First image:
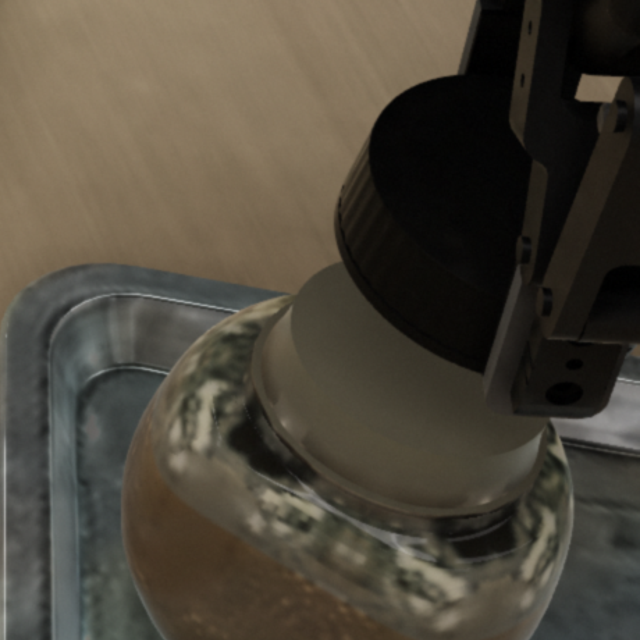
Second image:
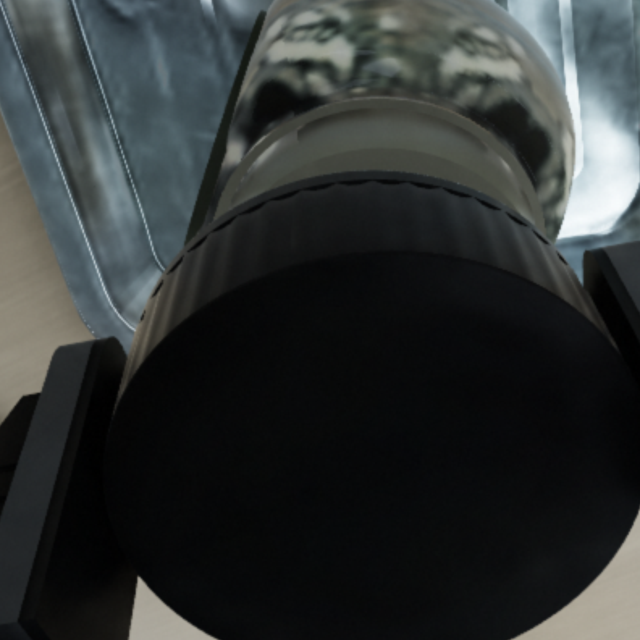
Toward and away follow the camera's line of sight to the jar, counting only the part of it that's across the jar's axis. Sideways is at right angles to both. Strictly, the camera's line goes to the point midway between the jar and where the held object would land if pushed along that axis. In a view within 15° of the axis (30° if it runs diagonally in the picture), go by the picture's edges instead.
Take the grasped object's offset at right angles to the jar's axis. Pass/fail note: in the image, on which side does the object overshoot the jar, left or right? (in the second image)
Left

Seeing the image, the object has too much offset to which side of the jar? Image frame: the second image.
The left

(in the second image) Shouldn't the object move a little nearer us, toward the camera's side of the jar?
No

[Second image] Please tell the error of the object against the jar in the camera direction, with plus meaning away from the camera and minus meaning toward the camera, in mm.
-3.8 mm

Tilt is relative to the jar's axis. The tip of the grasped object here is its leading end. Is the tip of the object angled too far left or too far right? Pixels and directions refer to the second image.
Too far left

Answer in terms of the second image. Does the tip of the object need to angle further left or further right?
Further right
